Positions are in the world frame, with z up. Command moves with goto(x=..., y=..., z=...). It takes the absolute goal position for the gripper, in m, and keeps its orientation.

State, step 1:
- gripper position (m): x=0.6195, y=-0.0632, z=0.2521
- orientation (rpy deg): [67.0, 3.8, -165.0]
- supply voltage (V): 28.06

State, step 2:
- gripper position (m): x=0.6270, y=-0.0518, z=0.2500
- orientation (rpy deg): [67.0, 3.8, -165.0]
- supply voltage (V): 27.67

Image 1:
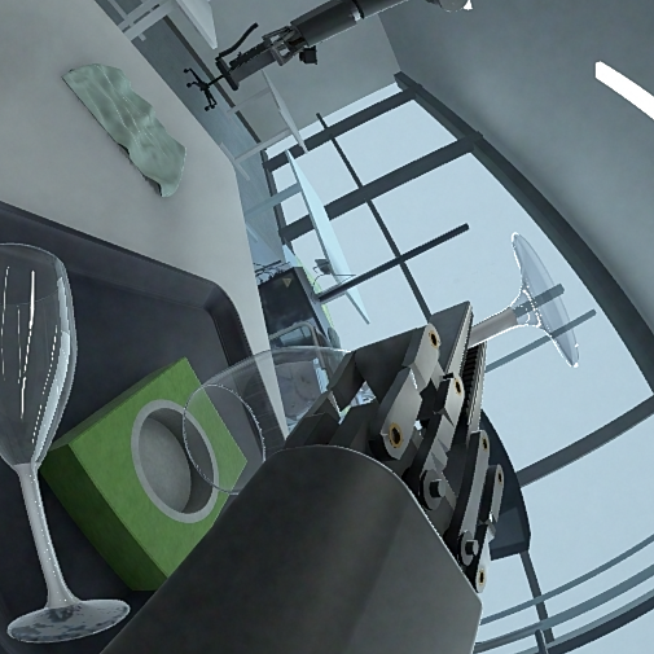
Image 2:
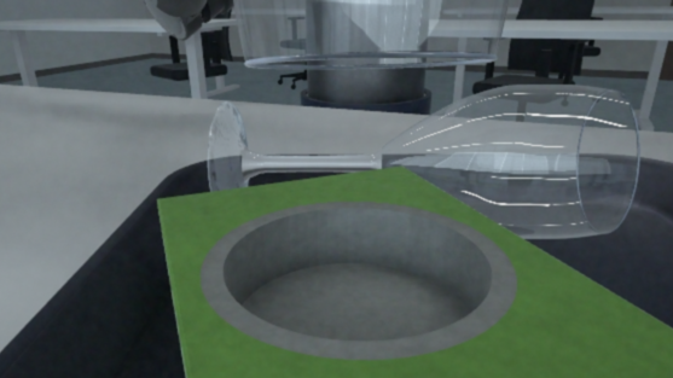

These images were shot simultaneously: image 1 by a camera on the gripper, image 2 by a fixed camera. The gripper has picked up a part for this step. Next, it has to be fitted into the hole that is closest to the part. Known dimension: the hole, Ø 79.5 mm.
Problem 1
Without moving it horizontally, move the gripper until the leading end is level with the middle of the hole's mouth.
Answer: goto(x=0.6270, y=-0.0518, z=0.1953)
